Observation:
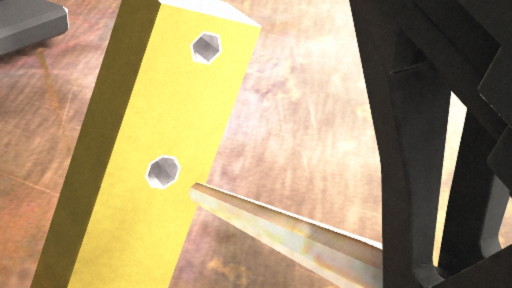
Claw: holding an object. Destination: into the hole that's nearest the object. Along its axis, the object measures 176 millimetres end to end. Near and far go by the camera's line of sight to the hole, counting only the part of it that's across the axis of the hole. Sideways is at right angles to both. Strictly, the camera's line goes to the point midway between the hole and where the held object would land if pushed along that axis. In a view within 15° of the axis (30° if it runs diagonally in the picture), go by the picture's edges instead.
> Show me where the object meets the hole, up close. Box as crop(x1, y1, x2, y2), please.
crop(110, 70, 280, 240)
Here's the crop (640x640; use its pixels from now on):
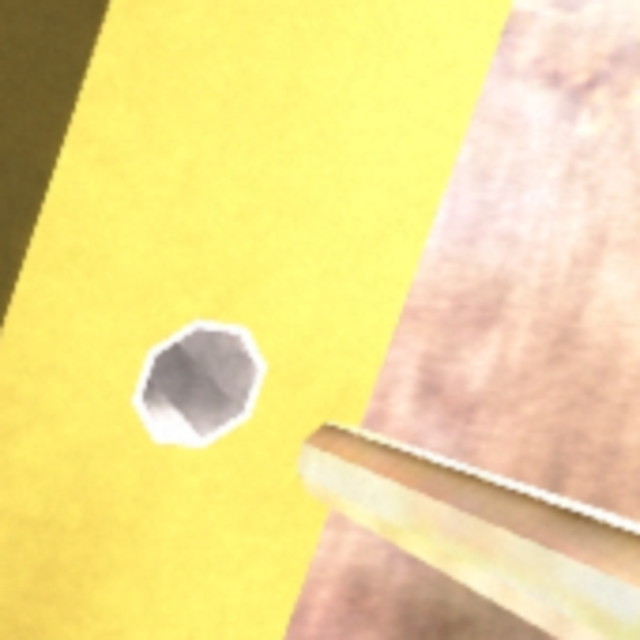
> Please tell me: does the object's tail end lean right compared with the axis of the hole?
Yes
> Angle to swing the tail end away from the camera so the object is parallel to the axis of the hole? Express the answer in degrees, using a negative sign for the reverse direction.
4
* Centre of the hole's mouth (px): (200, 384)
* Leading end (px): (329, 460)
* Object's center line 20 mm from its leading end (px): (481, 528)
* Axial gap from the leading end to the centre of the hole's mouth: 17.2 mm
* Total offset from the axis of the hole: 3.4 mm
